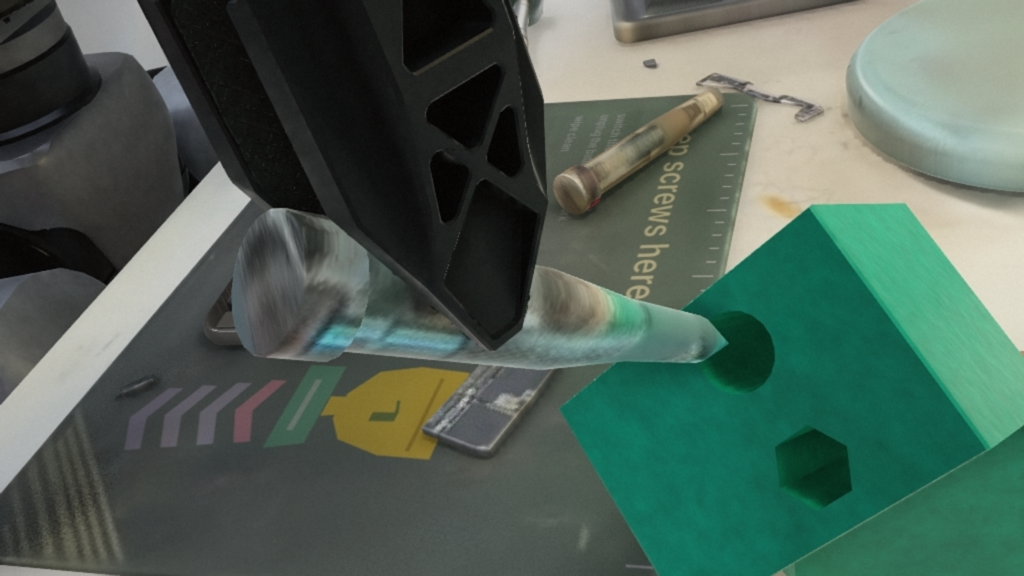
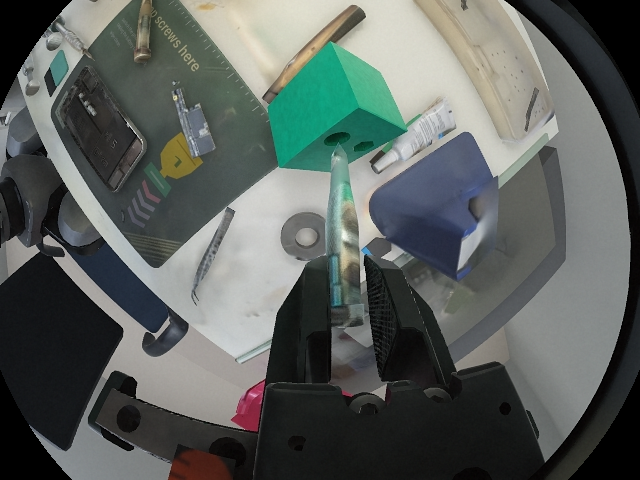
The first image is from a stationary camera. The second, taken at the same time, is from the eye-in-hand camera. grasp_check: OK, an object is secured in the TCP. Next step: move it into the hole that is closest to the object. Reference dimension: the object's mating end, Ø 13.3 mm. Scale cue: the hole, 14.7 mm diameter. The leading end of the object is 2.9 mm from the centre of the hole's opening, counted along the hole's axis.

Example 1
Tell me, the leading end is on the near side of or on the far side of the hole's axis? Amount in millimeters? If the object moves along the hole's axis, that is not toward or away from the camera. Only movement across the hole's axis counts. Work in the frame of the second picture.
Near side, 1.9 mm
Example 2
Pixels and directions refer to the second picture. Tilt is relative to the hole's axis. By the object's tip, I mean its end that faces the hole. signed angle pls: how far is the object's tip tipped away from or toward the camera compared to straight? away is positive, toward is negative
+10°
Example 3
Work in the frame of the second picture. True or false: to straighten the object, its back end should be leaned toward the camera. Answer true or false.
false
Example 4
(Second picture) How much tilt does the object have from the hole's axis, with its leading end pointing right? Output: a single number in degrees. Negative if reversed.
11
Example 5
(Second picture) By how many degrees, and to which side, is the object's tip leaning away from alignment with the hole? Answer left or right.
11 degrees, right
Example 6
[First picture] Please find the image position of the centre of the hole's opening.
[735, 352]
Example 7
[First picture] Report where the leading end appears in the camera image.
[728, 343]
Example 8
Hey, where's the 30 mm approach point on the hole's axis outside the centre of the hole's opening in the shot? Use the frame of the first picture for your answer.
[648, 374]
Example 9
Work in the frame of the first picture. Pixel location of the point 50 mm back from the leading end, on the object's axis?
[513, 314]
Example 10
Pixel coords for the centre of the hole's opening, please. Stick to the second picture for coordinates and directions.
[337, 139]
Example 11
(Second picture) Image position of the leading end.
[338, 142]
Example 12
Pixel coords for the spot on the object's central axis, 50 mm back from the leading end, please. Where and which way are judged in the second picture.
[342, 235]
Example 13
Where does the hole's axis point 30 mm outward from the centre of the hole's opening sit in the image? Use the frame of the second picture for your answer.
[352, 190]
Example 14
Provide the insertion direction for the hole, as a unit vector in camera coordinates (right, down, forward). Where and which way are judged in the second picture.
[-0.23, -0.97, 0.08]
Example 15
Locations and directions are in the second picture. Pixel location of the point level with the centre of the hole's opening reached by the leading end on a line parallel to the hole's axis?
[337, 137]
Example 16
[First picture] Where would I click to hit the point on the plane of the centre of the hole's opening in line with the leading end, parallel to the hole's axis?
[736, 341]
